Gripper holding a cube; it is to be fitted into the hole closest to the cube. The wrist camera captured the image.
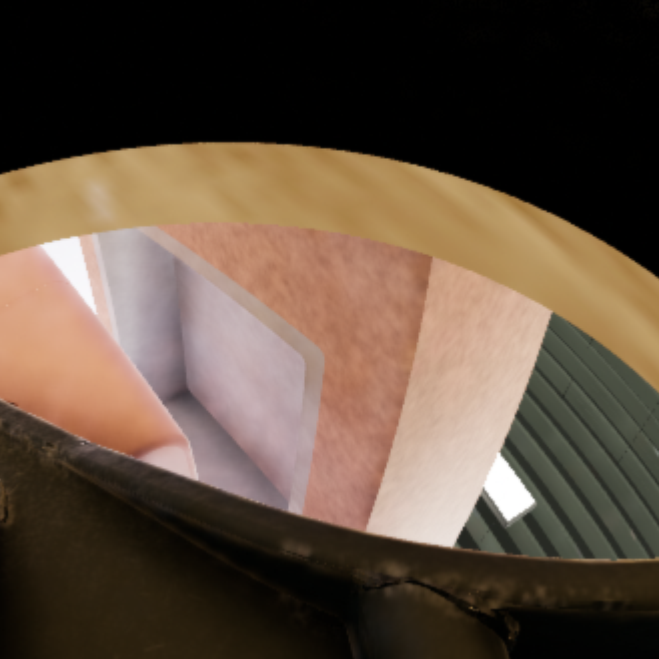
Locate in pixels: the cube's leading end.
(138, 419)
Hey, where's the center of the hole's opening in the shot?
(190, 397)
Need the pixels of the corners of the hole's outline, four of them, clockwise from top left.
(87, 195), (306, 359), (271, 598), (133, 415)
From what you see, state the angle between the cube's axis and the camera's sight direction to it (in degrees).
83°
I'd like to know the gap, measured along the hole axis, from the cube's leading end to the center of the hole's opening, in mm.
11.3 mm
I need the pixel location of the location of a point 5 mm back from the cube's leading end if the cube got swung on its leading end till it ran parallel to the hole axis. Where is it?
(116, 430)
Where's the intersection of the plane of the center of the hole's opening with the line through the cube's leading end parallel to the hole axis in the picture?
(188, 395)
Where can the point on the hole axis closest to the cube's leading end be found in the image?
(140, 421)
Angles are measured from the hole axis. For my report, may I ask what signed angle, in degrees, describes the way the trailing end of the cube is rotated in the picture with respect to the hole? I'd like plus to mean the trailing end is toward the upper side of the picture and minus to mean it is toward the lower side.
-2°
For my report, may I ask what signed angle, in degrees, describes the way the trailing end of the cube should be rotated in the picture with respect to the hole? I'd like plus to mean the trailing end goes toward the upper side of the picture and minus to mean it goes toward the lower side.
+2°
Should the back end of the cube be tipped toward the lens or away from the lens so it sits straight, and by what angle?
Toward the lens, 8°
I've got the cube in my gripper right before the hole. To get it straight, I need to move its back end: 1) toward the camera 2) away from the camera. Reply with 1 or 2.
1
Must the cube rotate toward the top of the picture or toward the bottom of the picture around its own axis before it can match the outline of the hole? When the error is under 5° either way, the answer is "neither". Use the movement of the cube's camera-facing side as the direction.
neither
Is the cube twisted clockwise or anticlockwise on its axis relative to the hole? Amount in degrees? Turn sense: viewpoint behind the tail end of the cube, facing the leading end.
clockwise, 2°
